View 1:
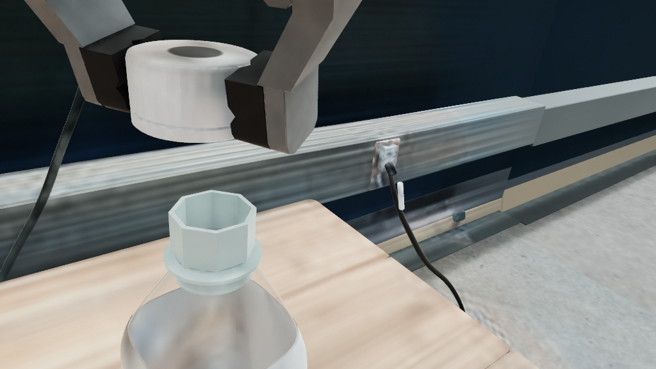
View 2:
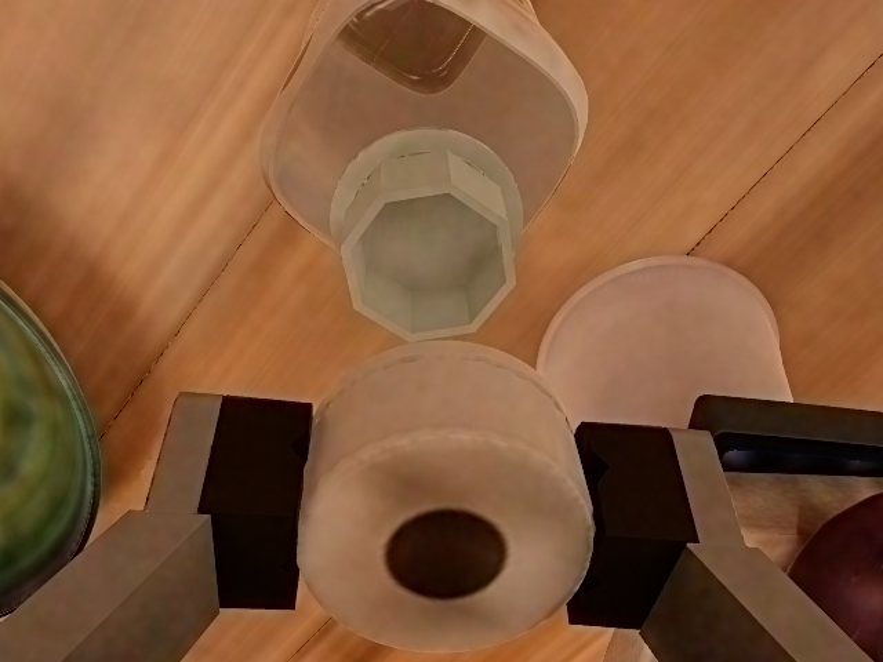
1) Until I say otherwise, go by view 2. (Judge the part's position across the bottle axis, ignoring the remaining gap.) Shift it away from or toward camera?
Toward
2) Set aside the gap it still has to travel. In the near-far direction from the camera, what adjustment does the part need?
Move it nearer the camera.
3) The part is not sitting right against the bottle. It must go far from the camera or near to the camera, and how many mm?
Near to the camera, by 9.0 mm.
